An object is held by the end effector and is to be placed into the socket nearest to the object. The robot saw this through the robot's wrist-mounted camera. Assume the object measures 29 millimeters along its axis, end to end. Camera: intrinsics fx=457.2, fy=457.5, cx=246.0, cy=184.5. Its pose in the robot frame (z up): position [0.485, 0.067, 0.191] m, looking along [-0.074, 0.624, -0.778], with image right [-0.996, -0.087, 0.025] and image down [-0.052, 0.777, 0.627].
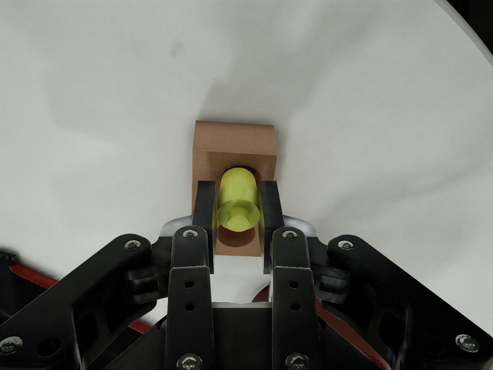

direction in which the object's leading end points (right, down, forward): [-0.02, -0.62, 0.79]
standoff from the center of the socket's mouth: 2.5 mm
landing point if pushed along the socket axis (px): x=238, y=177
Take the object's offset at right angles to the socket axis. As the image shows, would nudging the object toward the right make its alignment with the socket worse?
No
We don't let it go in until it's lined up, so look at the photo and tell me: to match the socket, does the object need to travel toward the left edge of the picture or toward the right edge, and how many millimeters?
Toward the right edge, 1.3 mm
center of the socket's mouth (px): x=241, y=182
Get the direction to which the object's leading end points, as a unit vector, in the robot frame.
[-0.01, 0.02, -1.00]
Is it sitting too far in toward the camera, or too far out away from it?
Too far in toward the camera
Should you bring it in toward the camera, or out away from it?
Out away from it
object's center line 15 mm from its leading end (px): x=238, y=202
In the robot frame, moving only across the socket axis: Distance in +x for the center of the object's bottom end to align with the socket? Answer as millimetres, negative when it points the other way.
-1.6
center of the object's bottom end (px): x=238, y=180
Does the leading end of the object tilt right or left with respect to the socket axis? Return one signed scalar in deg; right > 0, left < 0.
0
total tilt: 1°
